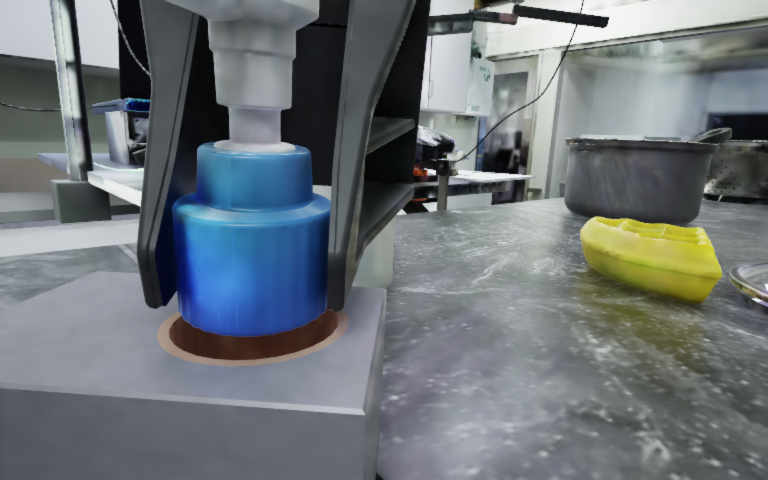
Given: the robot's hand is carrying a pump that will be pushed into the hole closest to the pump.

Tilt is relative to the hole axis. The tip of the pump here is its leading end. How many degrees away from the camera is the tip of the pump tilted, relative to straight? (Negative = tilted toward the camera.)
6°
